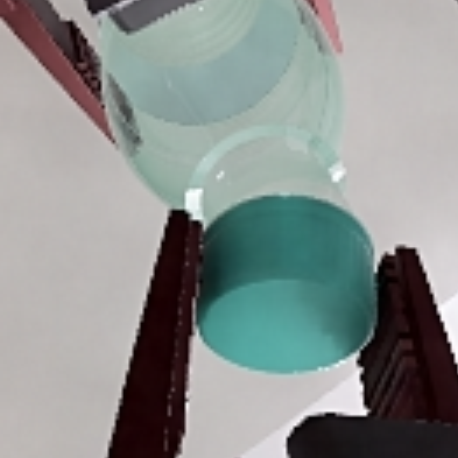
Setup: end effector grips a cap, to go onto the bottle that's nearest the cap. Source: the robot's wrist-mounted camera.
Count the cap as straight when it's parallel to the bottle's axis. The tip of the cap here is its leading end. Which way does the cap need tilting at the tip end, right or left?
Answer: Left
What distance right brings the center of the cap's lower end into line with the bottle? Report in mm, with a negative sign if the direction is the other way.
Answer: +1.0
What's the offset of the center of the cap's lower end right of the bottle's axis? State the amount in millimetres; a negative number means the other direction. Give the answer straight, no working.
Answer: -1.0
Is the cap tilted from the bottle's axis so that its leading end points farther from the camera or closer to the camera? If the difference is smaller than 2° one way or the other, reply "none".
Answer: closer
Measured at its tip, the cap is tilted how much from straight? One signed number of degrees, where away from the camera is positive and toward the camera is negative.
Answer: -8°
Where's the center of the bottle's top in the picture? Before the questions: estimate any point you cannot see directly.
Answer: (268, 200)
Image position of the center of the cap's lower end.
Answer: (285, 255)
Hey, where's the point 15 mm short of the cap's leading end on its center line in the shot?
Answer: (285, 320)
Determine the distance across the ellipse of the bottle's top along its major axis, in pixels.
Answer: 163 px
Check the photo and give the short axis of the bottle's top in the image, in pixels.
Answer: 134 px
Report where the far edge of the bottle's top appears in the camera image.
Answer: (292, 259)
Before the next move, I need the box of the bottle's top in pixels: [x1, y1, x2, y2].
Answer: [186, 126, 346, 266]
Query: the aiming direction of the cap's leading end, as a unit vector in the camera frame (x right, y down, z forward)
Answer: [-0.03, -0.66, 0.75]
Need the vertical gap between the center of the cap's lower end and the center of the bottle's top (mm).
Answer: 16.0 mm
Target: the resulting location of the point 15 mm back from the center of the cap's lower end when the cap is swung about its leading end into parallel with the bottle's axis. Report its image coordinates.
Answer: (306, 306)
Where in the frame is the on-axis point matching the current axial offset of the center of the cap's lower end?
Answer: (287, 245)
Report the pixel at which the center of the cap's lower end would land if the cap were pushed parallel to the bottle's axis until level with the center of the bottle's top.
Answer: (267, 210)
